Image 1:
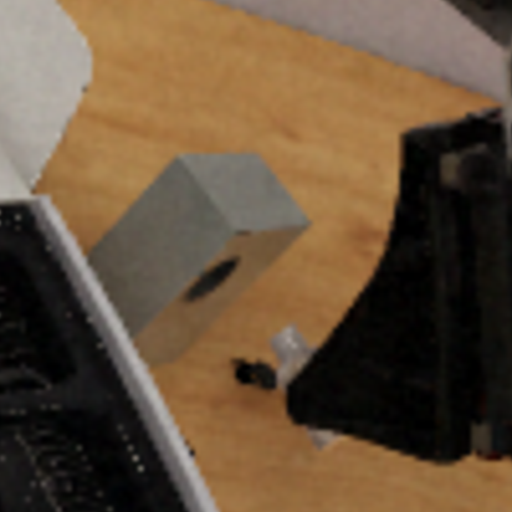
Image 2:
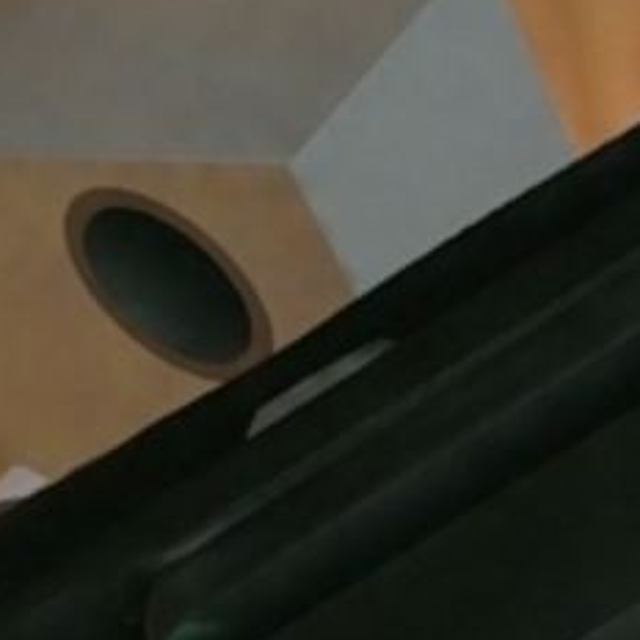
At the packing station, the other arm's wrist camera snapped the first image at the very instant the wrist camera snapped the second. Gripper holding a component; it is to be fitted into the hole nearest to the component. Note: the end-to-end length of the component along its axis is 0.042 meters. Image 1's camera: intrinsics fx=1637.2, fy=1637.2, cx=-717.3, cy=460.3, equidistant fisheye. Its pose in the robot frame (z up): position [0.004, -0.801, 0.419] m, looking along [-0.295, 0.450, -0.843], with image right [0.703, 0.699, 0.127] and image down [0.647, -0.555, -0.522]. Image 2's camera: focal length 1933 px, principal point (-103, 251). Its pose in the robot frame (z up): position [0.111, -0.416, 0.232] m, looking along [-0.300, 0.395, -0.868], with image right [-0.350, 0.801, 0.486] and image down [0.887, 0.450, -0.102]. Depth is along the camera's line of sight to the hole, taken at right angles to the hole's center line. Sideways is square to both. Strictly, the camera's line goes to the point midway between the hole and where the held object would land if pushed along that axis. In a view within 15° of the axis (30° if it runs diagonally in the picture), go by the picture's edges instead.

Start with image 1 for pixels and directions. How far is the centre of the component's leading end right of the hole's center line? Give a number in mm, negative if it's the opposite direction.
9.7
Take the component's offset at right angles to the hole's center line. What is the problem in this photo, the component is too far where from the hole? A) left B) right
B
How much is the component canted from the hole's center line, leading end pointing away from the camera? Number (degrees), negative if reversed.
-4
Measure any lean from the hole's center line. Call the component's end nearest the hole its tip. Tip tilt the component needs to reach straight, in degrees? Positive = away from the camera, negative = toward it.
+4°
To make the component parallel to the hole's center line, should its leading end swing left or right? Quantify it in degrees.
left, 5°
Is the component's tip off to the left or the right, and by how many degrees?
The right, 5°
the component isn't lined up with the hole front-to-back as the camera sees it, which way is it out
forward, toward the camera
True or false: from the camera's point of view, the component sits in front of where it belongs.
True
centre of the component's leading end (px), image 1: (281, 332)
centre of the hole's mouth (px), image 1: (211, 280)
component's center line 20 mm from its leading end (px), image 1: (310, 382)
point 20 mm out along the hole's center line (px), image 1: (243, 325)
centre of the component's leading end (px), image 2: (55, 509)
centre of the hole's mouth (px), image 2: (165, 287)
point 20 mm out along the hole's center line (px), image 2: (55, 414)
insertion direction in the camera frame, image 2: [0.63, -0.65, 0.43]
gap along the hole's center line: 31.7 mm
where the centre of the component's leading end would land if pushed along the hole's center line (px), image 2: (239, 292)
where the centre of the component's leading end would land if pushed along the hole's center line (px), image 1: (230, 260)
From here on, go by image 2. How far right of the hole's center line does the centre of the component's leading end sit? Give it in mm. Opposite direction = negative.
6.2
